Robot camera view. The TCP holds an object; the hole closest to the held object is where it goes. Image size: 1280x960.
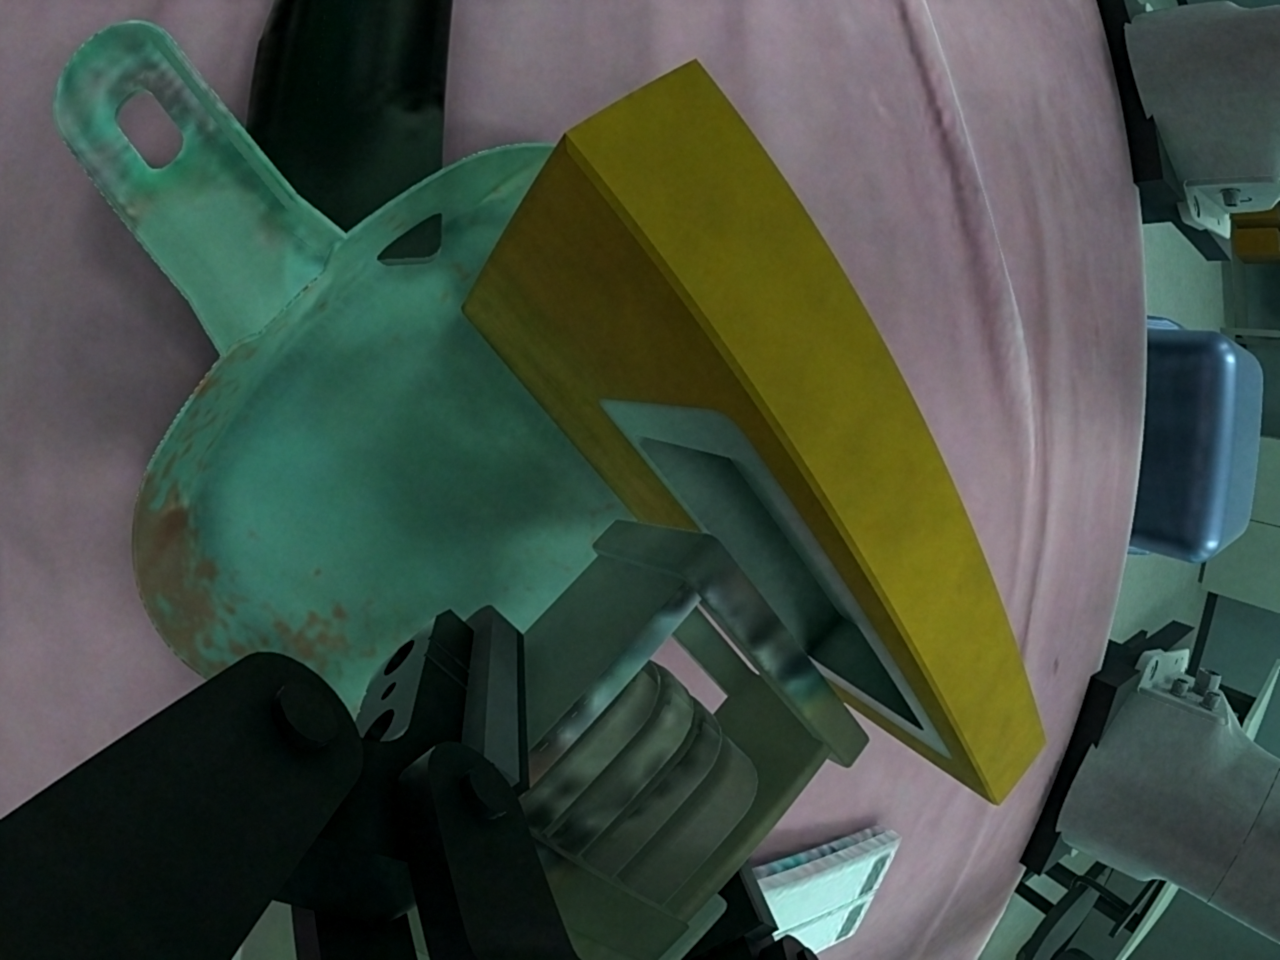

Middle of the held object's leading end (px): [749, 635]
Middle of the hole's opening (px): [786, 590]
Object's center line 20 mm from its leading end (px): [674, 724]
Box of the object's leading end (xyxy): [613, 515, 874, 741]
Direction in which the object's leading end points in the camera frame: [0.65, -0.68, 0.34]
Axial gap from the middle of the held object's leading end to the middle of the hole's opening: 7.1 mm
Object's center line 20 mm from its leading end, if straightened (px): [666, 716]
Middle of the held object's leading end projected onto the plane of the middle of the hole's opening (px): [777, 605]
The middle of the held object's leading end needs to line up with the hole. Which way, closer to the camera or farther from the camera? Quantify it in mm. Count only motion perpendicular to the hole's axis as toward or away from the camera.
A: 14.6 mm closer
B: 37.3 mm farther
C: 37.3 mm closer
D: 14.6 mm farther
A
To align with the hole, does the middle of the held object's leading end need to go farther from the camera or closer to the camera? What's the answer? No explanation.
Closer
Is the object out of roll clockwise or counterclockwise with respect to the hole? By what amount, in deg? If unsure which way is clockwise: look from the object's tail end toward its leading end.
1° counterclockwise
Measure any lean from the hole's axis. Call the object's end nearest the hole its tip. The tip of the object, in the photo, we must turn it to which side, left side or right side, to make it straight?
right
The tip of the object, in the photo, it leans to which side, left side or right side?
left
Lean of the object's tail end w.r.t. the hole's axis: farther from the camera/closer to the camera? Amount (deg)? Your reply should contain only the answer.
9° closer
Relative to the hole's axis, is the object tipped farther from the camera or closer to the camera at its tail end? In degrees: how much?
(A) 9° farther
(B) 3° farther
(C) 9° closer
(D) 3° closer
C
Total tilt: 10°
